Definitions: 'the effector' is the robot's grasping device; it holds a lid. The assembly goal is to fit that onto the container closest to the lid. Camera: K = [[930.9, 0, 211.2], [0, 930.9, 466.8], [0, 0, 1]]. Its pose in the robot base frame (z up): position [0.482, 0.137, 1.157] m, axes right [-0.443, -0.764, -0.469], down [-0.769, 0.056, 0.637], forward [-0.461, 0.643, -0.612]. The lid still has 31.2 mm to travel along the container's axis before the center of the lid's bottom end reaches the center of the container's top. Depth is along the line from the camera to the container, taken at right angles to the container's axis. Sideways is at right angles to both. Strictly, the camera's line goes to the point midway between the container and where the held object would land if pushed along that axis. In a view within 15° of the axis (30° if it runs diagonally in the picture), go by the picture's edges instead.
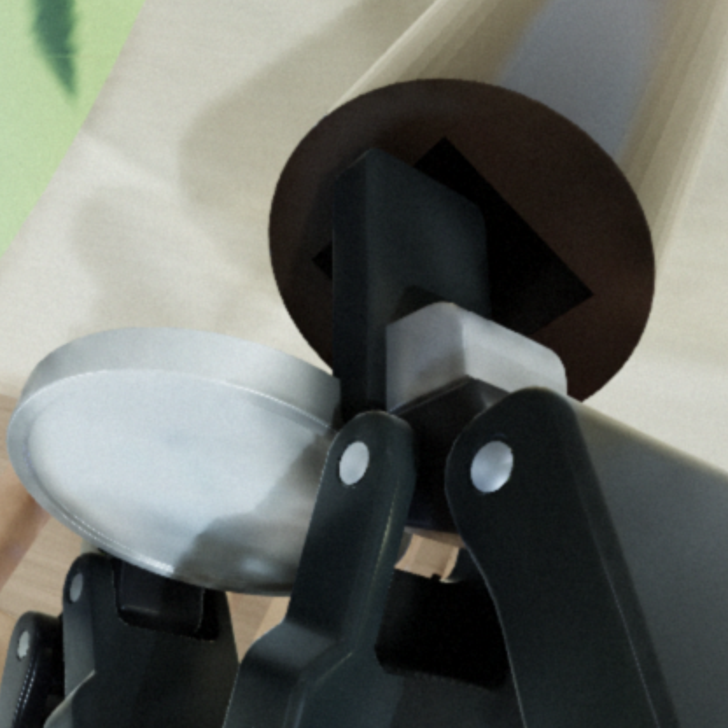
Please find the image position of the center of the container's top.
(443, 276)
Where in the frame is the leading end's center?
(215, 460)
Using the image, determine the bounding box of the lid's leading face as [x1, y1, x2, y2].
[22, 325, 418, 558]
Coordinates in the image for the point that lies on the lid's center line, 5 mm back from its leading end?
(207, 490)
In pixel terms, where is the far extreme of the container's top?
(356, 391)
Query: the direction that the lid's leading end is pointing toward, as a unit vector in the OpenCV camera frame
[0.24, -0.83, 0.51]
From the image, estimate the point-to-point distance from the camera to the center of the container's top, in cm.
13.7 cm
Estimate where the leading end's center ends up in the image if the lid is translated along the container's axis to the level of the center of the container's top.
(306, 337)
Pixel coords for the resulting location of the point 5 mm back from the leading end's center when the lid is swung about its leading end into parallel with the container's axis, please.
(198, 484)
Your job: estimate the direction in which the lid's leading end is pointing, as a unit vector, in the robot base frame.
[0.30, 0.10, -0.95]
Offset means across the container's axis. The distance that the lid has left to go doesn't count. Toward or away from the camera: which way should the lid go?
Toward the camera
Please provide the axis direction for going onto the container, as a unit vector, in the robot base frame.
[0.00, 0.00, -1.00]
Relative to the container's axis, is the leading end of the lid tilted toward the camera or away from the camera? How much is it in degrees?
Toward, 7 degrees
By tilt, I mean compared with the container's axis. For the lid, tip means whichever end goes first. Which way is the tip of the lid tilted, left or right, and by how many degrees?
Left, 17 degrees
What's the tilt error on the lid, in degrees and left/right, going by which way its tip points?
17° left
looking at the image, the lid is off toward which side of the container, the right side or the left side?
the left side
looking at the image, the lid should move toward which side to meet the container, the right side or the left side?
the right side
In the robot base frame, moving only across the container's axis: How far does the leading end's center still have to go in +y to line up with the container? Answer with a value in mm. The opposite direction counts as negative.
-26
